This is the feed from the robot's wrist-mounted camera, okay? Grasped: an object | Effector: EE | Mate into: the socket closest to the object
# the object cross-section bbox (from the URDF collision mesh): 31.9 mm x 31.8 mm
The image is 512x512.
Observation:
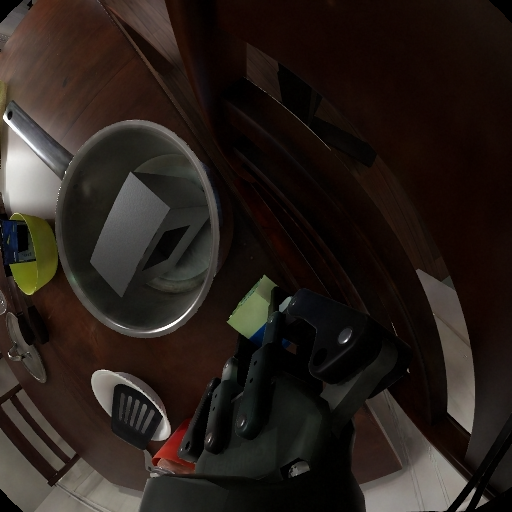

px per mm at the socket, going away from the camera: 0.4
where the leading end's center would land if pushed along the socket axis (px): [175, 235]
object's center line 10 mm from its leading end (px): [257, 306]
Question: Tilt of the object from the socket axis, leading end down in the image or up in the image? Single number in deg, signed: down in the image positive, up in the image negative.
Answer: 1
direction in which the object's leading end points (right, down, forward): [-0.77, -0.64, 0.00]
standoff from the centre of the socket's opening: 6.71 cm
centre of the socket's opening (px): [166, 247]
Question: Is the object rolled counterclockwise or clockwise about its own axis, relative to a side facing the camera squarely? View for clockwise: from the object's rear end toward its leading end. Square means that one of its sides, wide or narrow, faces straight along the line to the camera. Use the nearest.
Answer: counterclockwise
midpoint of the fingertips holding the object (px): [269, 311]
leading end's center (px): [246, 297]
